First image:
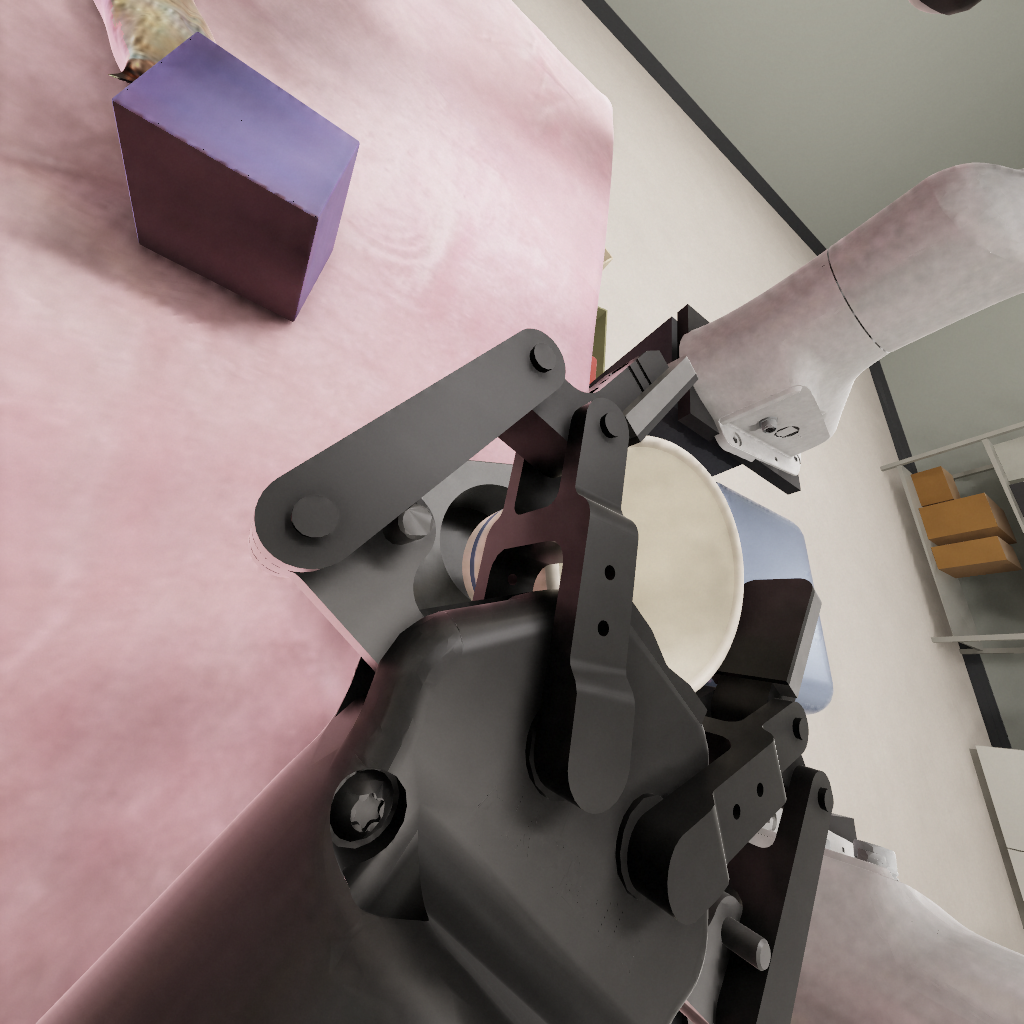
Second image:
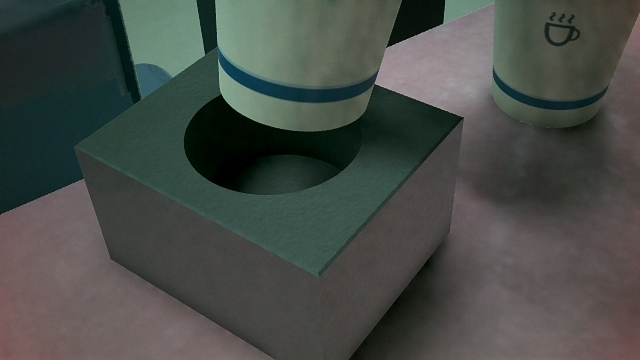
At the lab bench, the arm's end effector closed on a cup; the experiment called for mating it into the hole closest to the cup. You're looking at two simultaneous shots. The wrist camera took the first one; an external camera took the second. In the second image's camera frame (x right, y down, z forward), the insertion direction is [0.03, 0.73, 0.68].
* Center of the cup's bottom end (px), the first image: [515, 566]
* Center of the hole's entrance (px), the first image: [500, 544]
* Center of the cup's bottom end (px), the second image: [294, 90]
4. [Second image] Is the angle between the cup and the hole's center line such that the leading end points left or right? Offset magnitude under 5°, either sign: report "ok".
Left
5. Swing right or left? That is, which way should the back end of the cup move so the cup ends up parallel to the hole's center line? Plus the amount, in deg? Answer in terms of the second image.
Left, 10°
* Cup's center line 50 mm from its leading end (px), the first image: [584, 565]
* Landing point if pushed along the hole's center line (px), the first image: [504, 570]
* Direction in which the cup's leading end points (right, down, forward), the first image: [-0.47, 0.12, 0.87]
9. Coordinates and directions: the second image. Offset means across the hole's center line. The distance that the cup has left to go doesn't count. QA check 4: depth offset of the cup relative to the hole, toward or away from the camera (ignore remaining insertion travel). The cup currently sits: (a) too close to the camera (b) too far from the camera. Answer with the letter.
b
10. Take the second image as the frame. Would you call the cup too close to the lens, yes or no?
No
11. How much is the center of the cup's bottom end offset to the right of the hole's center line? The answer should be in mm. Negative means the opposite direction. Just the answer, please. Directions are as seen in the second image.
8.3
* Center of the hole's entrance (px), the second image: [273, 132]
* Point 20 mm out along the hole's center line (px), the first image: [523, 534]
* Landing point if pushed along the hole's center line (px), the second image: [295, 114]
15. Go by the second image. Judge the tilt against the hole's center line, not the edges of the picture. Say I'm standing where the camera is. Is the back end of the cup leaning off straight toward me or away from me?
Away
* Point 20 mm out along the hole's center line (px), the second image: [269, 85]
